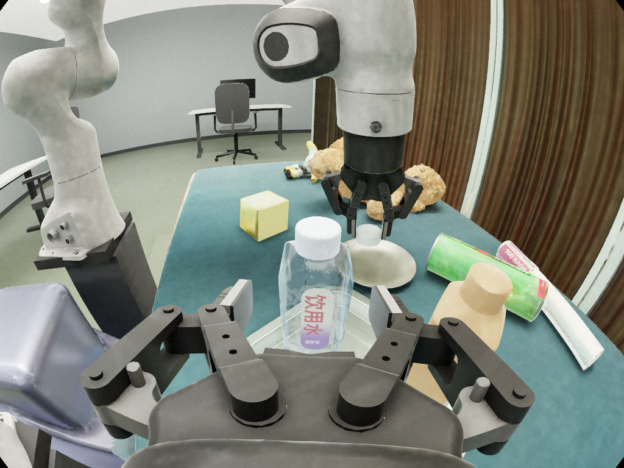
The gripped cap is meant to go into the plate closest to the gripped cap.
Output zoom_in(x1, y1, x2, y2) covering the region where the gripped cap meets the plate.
zoom_in(280, 140, 440, 300)
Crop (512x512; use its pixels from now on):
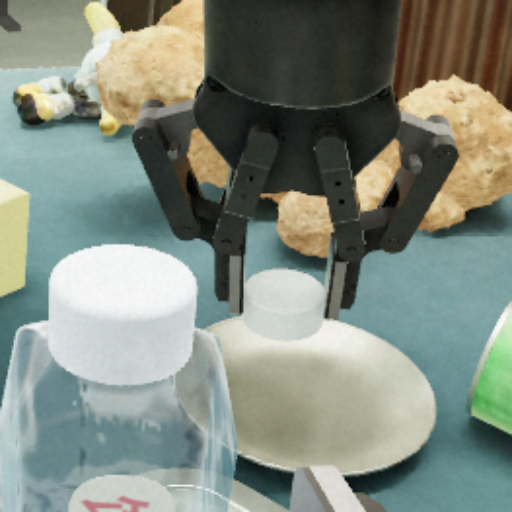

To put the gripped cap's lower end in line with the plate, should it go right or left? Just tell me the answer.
right

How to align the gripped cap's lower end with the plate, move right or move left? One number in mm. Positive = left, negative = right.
-17.8

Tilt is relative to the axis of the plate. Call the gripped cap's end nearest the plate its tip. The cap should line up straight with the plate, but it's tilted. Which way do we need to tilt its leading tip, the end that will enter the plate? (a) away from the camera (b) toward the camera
b

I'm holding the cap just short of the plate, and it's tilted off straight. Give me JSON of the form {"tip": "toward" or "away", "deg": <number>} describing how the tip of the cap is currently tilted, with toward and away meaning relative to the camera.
{"tip": "away", "deg": 2.7}

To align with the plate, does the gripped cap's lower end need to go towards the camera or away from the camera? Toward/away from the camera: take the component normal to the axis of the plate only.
towards

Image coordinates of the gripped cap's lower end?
(282, 318)

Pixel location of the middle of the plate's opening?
(306, 383)

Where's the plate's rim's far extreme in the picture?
(317, 317)

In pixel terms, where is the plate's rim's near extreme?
(292, 467)

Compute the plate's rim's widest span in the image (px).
258

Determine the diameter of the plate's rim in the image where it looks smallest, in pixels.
150

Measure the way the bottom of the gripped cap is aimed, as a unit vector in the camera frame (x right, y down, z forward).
[0.03, 0.84, 0.54]

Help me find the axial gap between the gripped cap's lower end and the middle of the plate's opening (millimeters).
29.8

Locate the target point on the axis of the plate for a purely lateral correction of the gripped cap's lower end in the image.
(317, 332)

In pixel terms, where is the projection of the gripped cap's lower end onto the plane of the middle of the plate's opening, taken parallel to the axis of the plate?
(273, 368)

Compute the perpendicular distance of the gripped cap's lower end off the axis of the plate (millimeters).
19.1
